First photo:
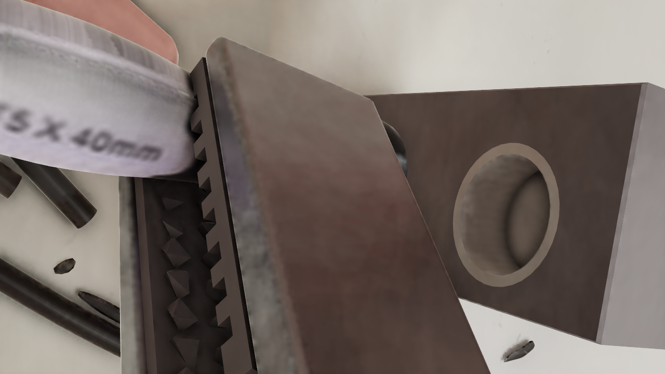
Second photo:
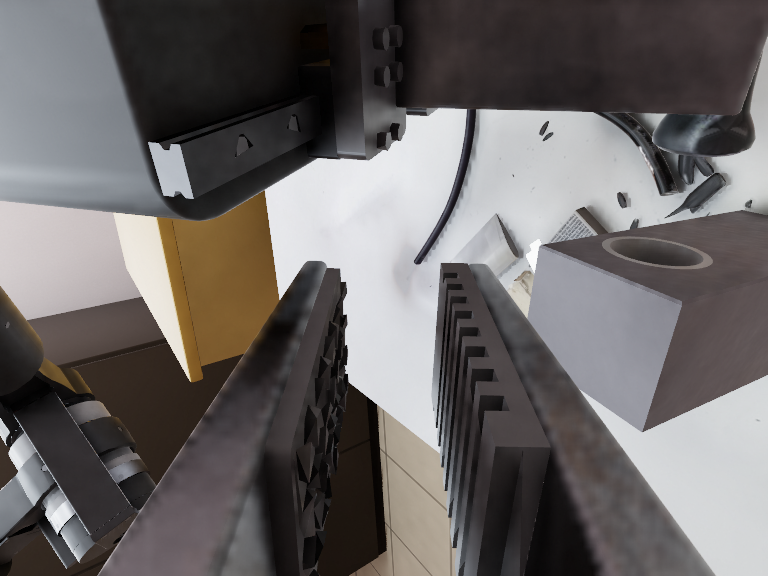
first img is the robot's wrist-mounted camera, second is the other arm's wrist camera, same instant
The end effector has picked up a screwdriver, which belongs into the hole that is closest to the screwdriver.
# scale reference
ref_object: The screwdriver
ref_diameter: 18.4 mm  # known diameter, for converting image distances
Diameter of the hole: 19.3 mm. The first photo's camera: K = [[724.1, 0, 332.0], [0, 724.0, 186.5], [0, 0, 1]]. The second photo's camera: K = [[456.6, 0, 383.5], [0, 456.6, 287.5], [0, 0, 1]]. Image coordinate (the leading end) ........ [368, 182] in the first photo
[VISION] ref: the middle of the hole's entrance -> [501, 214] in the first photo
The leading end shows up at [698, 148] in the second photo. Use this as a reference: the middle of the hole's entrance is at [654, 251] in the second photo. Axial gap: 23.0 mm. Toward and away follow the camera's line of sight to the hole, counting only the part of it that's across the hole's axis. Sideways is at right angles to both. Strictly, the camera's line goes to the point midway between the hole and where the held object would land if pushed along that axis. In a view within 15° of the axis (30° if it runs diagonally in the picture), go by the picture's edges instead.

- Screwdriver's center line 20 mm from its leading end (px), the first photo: [256, 150]
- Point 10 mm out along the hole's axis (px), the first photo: [453, 204]
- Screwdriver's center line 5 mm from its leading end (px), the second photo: [704, 124]
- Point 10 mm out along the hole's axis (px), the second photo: [666, 209]
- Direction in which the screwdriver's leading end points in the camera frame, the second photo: [0.08, 0.86, 0.50]
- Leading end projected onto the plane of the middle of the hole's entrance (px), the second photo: [669, 250]
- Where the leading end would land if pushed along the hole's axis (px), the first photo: [484, 205]
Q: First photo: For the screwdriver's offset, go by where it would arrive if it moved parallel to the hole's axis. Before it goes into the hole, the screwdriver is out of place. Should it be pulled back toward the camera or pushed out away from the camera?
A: Pulled back
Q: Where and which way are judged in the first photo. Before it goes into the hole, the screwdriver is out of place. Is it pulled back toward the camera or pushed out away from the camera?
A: Pushed out
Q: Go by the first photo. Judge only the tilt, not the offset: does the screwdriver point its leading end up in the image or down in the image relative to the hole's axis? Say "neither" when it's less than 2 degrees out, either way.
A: Down
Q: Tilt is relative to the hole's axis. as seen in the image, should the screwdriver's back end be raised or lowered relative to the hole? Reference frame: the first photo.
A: it should be lowered.
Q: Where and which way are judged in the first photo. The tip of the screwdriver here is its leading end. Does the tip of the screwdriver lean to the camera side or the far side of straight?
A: It leans to the far side, by 8°.
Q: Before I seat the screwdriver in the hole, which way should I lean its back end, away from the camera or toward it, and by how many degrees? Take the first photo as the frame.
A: Away from the camera, by 8 degrees.
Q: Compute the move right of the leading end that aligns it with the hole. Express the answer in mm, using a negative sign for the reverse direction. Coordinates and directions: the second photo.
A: -2.8
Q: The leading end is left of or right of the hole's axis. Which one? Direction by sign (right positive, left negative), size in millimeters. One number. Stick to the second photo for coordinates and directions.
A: 2.8
